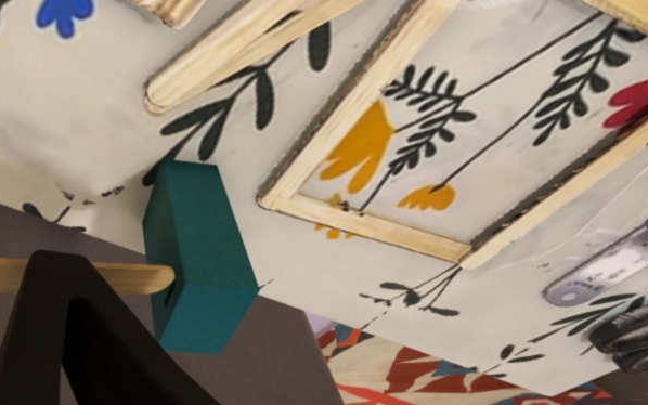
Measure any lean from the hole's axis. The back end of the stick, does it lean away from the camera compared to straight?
No
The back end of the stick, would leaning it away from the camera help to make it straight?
Yes
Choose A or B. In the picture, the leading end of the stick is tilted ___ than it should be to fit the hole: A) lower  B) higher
B
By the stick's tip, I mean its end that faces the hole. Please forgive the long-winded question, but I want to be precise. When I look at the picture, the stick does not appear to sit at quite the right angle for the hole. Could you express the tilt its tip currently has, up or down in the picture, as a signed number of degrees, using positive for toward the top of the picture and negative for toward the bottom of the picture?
+3°
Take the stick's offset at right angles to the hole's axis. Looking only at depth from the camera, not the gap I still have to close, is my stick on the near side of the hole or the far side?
It's on the near side.
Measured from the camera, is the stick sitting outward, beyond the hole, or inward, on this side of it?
Inward
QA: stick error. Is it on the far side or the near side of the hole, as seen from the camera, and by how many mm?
Near side, 7.0 mm
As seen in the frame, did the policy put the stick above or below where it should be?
Above
